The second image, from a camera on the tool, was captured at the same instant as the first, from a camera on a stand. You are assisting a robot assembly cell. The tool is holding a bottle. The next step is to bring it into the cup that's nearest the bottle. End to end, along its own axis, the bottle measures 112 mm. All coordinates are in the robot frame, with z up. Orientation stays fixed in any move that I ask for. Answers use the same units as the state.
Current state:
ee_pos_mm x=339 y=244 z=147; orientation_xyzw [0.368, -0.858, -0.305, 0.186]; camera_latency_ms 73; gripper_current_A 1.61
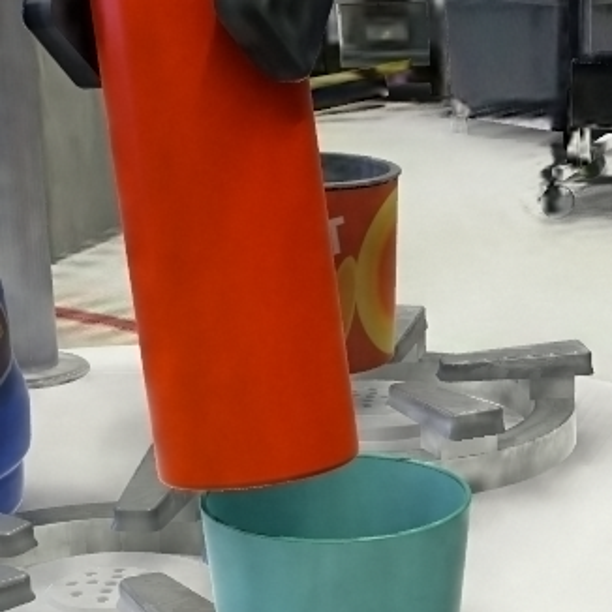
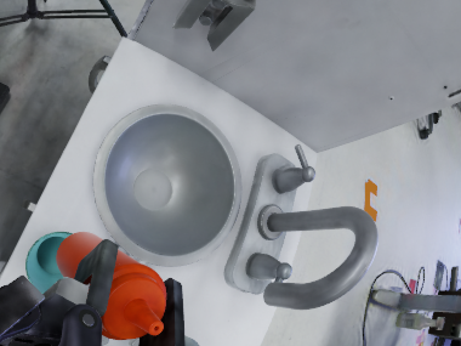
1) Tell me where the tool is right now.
x=339 y=244 z=147
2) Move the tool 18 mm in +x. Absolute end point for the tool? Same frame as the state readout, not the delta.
x=357 y=244 z=147
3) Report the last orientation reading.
[0.368, -0.858, -0.305, 0.186]
